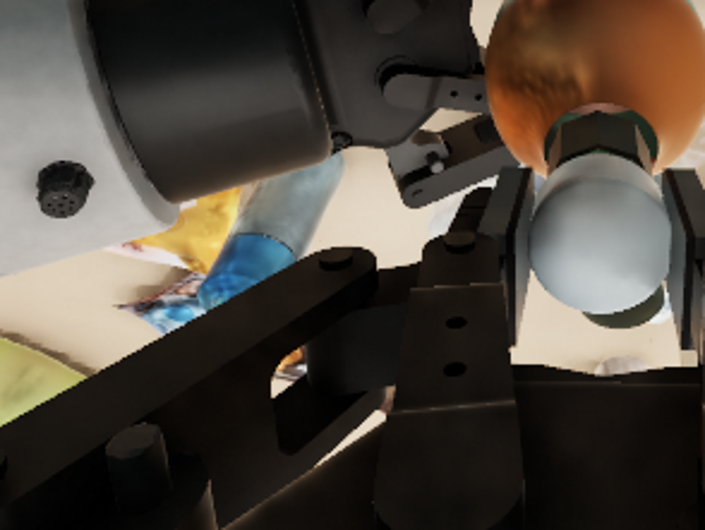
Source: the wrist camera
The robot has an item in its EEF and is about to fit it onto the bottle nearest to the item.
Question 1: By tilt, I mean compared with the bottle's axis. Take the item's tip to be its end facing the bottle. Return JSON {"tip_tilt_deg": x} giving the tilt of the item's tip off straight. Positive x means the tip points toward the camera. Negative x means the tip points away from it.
{"tip_tilt_deg": -19}
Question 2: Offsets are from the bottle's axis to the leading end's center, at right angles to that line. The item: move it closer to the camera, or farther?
Closer
